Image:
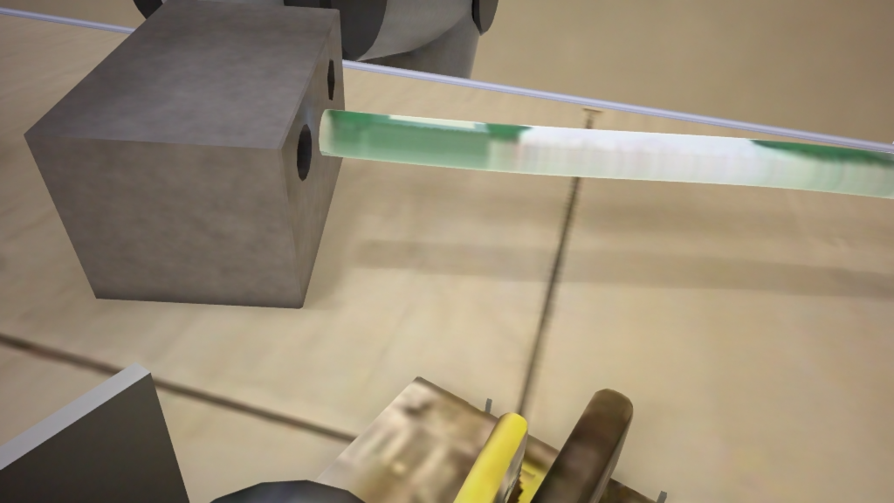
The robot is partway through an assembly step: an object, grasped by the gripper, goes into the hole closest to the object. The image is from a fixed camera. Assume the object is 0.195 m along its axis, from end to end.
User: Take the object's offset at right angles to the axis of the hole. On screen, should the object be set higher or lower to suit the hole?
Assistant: lower

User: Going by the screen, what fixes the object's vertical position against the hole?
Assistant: Bring it lower

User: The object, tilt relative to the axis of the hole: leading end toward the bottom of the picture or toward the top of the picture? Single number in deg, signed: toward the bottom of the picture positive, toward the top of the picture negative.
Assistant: -1

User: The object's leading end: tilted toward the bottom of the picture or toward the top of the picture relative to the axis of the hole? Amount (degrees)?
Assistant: 1° up

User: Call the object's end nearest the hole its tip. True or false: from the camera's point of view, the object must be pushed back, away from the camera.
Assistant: False

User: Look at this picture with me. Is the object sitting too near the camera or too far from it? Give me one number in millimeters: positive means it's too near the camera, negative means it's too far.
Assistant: -4 mm
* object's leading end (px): x=324, y=132
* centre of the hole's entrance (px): x=304, y=152
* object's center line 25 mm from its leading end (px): x=448, y=142
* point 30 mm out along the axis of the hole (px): x=458, y=161
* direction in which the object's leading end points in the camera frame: [-1.00, -0.08, -0.03]
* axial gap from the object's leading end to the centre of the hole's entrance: 3 mm
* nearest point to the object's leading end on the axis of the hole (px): x=320, y=153
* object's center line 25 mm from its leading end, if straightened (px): x=449, y=139
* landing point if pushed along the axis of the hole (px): x=308, y=131
